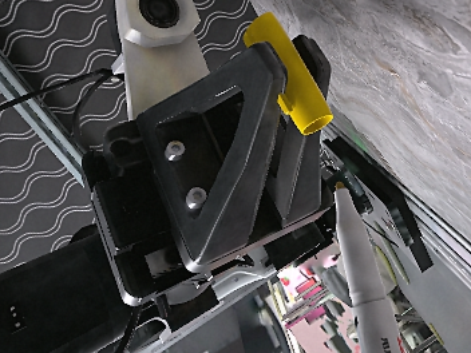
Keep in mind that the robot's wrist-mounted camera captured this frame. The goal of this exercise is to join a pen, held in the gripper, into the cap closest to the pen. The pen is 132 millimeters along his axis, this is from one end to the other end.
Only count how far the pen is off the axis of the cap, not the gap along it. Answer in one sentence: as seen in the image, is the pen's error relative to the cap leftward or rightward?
Its error is leftward.
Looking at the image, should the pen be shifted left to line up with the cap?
No
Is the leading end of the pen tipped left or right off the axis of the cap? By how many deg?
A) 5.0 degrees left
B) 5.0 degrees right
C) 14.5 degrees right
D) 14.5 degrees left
C
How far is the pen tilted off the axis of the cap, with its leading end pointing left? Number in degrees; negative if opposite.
-14.5
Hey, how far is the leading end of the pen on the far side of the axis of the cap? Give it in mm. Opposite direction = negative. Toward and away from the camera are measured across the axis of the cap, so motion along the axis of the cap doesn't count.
0.8
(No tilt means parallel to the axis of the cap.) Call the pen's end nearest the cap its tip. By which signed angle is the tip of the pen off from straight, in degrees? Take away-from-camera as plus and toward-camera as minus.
+11.5°
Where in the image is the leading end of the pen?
(338, 181)
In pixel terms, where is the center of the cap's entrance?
(317, 124)
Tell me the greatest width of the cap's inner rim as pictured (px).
32 px
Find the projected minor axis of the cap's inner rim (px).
9 px
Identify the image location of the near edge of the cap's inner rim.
(315, 120)
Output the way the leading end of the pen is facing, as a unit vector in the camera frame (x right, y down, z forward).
[-0.19, -0.84, 0.50]
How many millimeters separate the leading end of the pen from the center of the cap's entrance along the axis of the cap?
17.6 mm
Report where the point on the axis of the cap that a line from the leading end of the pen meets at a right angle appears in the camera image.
(347, 176)
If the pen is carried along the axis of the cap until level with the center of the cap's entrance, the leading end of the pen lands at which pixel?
(309, 130)
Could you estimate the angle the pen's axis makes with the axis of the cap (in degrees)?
18.5 degrees
